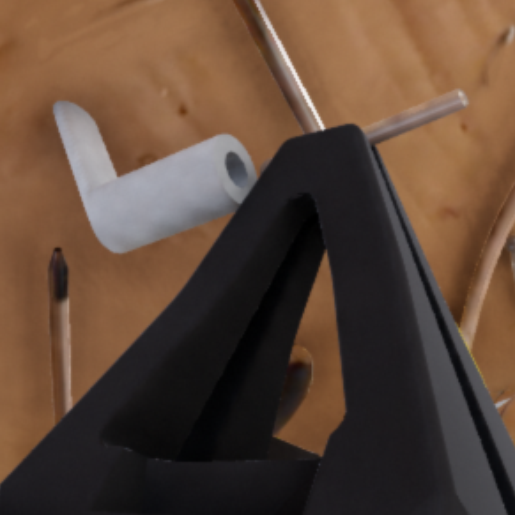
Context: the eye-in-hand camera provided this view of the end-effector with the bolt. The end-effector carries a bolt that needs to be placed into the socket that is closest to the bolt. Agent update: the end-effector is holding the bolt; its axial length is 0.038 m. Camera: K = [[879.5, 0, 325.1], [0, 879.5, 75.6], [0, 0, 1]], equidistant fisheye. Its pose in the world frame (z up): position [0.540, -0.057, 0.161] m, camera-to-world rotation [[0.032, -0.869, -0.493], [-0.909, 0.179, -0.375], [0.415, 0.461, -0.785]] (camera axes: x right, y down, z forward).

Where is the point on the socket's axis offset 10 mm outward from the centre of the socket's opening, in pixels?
(287, 149)
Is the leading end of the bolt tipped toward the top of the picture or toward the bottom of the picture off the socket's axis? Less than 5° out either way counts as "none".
none
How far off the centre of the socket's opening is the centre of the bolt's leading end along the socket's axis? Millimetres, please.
0 mm
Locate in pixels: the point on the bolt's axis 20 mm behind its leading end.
(366, 136)
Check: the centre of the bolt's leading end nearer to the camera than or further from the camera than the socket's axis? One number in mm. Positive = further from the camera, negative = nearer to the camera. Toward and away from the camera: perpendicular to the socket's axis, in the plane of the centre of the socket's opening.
8
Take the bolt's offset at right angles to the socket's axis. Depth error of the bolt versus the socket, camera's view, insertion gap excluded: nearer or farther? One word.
farther
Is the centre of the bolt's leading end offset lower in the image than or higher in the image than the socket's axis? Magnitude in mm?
3 mm lower
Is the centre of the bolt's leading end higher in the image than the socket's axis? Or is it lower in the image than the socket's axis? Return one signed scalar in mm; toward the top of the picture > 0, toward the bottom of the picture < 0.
-3
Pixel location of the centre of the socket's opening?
(236, 169)
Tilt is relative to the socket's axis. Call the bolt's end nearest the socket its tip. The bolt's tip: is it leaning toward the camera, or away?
toward
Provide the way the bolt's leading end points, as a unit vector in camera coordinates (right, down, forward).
[-0.87, 0.39, 0.30]
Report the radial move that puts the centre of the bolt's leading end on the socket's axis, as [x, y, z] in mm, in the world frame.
[5.3, 5.7, 2.7]
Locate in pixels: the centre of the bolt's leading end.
(264, 178)
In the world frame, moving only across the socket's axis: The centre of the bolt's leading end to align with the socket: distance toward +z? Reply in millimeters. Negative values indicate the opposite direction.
3
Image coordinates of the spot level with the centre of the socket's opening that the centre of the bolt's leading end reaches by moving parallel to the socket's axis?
(262, 178)
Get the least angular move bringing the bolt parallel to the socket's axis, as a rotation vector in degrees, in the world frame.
[-3, -1, 2]
